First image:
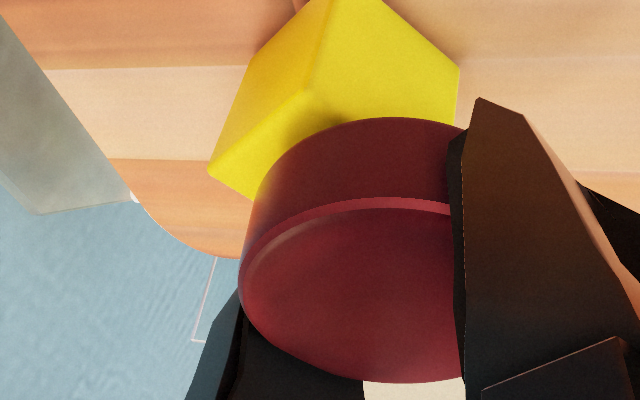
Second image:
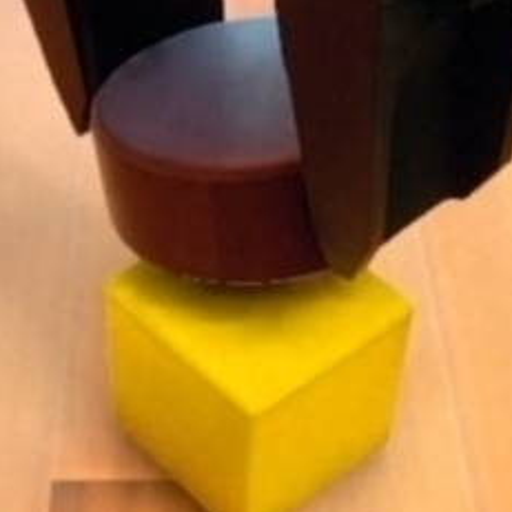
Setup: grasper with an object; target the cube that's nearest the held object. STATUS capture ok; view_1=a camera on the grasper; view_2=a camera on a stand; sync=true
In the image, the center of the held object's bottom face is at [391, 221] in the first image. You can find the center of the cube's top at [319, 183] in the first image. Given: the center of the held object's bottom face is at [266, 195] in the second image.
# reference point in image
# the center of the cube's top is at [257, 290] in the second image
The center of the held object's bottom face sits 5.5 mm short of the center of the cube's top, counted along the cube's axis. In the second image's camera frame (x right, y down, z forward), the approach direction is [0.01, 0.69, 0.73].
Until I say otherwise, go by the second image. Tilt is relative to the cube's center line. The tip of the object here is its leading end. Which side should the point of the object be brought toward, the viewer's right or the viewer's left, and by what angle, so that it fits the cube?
The viewer's left, 8°
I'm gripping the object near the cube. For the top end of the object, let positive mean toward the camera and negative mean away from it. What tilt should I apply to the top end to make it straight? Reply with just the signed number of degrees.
7
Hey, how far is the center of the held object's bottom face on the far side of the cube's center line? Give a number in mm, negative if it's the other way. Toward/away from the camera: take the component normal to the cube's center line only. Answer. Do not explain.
13
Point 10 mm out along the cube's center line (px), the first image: [305, 235]
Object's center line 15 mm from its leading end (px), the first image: [390, 302]
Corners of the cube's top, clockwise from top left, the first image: [201, 172], [303, 90], [448, 195], [330, 250]
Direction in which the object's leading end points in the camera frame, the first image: [0.10, -0.71, 0.69]
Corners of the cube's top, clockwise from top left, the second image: [100, 279], [264, 188], [419, 302], [249, 413]
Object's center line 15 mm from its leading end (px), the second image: [255, 94]
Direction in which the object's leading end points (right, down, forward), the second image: [0.14, 0.77, 0.62]
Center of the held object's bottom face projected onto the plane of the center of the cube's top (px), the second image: [264, 226]
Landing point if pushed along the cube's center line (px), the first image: [396, 192]
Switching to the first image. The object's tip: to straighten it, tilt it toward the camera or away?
Toward, by 10°.
